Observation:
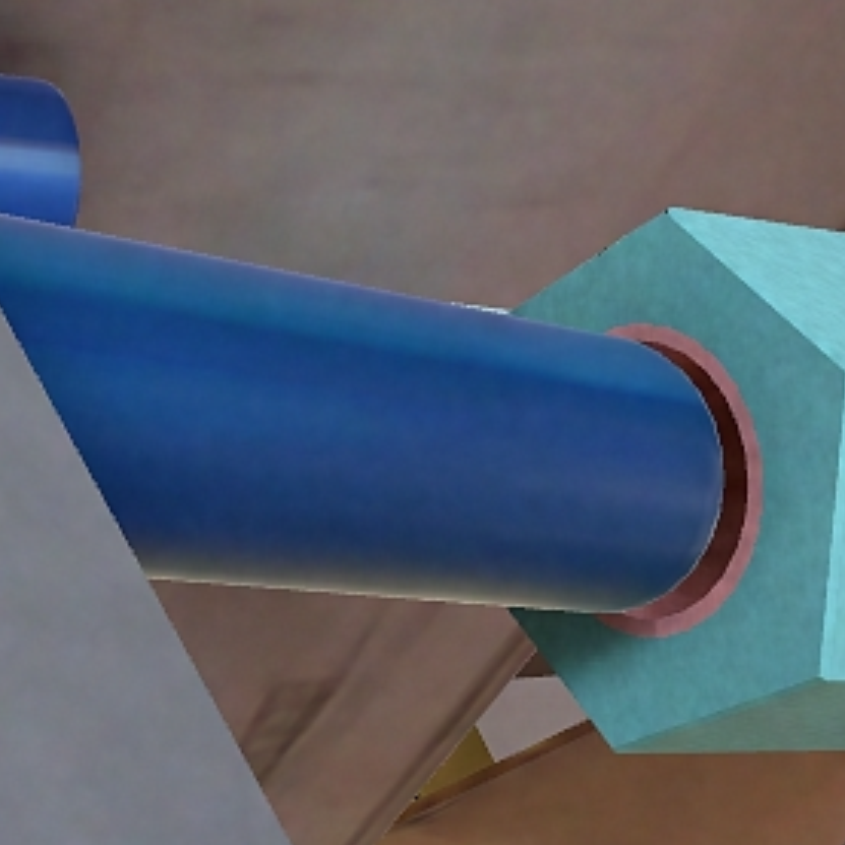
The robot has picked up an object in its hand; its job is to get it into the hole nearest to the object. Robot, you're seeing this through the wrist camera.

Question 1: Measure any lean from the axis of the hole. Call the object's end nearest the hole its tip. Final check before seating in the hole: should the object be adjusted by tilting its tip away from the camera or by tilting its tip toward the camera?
It should be adjusted by tilting its tip 8° toward the camera.
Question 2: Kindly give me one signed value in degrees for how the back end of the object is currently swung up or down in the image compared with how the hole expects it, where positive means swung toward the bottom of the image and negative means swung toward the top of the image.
-3°
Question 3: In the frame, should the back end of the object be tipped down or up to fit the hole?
down
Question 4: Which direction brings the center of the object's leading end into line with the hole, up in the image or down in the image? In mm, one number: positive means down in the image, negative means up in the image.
+0.2
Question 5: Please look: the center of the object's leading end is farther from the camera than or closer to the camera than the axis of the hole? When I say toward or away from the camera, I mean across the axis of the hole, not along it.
Closer
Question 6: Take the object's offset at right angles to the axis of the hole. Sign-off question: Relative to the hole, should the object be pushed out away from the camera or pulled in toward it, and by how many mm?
Out away from the camera, 1.8 mm
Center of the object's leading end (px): (608, 473)
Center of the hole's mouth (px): (638, 477)
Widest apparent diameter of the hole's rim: 277 px
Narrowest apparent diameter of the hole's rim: 203 px
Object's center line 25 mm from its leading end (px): (401, 444)
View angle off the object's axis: 38°
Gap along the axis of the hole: 5.1 mm
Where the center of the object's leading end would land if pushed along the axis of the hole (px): (653, 476)
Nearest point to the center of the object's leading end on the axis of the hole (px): (593, 474)
